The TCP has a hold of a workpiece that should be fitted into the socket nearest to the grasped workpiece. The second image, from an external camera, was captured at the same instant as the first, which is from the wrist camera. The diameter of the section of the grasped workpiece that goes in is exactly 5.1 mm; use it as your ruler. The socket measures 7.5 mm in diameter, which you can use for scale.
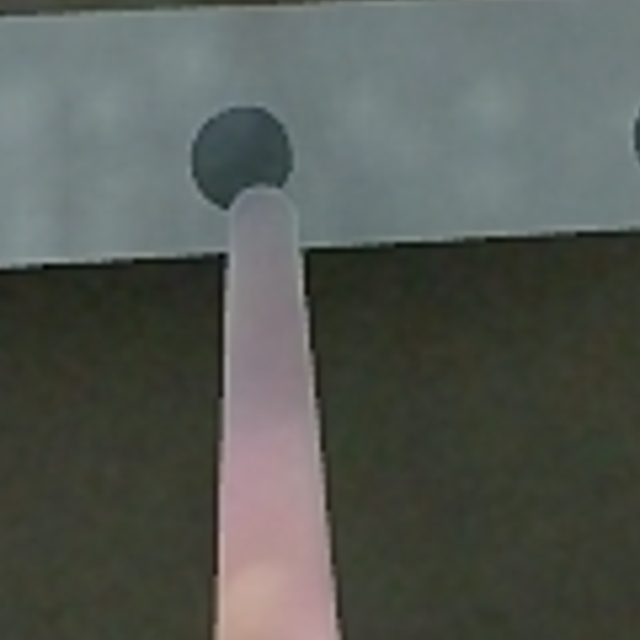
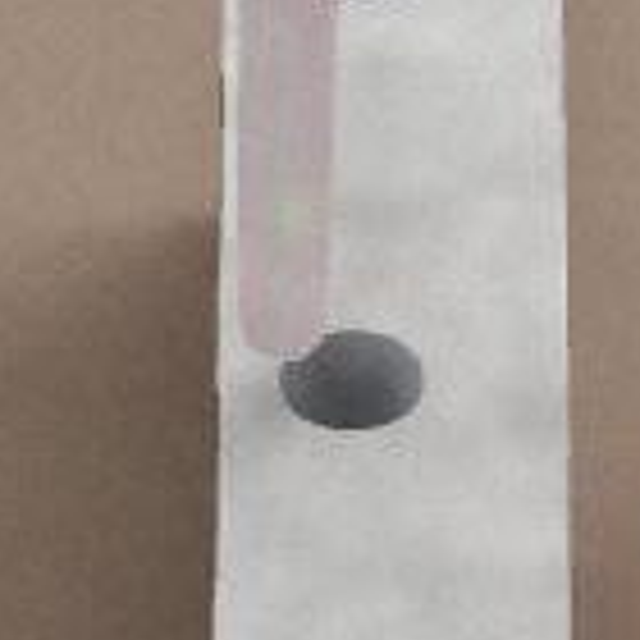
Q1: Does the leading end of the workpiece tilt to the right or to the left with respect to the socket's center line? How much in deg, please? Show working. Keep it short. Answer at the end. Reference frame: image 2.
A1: Leading end at (282, 349)
10 mm back along its center line: (285, 178)
If it were straight, that would be at (281, 206)
The difference has a component of 3.8 px to the right
At about 19.73 px/mm, that's 3.8 / 19.73 = 0.2 mm
Its tail end leans asin(0.2 / 10) = 1° that way, so its leading end points to the left
Answer: 1° left
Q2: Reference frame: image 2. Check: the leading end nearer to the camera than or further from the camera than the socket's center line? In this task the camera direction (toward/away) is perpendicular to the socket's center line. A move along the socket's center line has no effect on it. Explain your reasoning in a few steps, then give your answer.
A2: Image 2: leading end at (282, 349), socket at (351, 380)
Image 1: leading end at (262, 214), socket at (241, 158)
Let g be the gap along the axis, d the offset away from image 2's camera, and s the offset to the right in image 2
s ≈ -3.5 mm
In image 2 it looks 1.6 mm out along the axis: 0.72 g + 0.69 d = 1.6
In image 1 it looks 3.5 mm out along the axis: 0.3 g - 0.75 d - 0.59 s = 3.5
Solving: g = 2.9 mm, d = -0.7 mm
Answer: Nearer
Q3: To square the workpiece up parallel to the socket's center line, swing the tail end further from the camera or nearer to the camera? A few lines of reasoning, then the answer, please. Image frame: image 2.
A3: Leading end at (282, 349)
10 mm back along its center line: (285, 178)
If it were straight, that would be at (281, 206)
The difference has a component of 32.2 px further from the camera
At about 13.36 px/mm, that's 32.2 / 13.36 = 2.4 mm
Its tail end leans asin(2.4 / 10) = 14° that way, so its leading end points nearer to the camera
Answer: Nearer
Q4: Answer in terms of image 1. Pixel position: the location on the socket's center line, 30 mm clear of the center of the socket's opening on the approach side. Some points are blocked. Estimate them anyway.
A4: (352, 240)
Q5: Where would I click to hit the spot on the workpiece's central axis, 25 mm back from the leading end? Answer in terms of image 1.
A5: (265, 283)
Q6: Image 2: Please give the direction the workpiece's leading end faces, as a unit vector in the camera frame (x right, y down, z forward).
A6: [0.02, 0.88, 0.48]
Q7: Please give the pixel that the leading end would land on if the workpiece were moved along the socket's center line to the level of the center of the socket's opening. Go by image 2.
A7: (282, 390)
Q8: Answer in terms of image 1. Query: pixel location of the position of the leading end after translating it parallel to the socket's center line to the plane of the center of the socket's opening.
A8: (252, 206)
